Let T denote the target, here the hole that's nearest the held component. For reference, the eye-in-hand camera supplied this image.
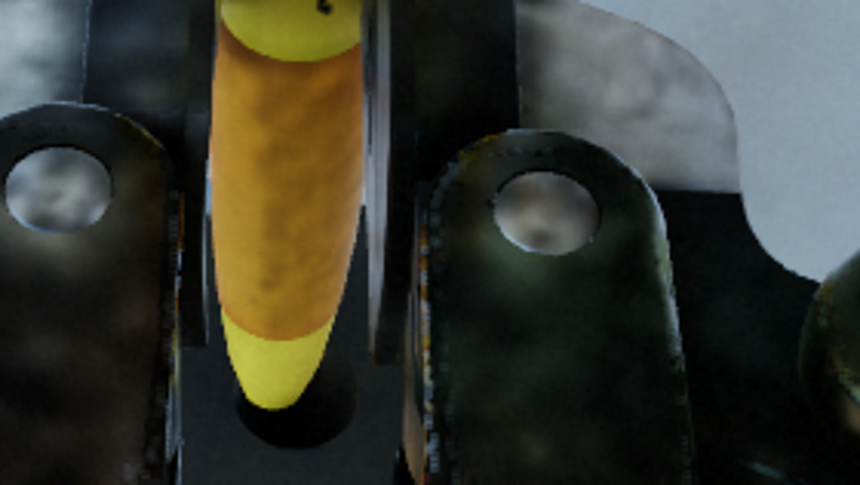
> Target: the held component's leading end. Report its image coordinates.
(273, 385)

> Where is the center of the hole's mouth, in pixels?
(296, 392)

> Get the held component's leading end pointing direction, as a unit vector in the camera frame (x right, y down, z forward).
[-0.09, 0.67, 0.74]

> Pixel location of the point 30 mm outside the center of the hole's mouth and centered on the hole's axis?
(309, 197)

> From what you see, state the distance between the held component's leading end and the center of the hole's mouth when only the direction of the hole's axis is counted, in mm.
8.8 mm

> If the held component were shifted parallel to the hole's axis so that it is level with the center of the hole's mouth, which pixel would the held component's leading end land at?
(270, 437)

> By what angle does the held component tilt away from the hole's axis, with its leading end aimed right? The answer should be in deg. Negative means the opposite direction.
-0.2

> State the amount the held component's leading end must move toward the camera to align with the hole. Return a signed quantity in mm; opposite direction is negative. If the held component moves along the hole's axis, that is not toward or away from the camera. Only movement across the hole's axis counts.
-4.5

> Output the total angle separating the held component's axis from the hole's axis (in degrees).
0.5°
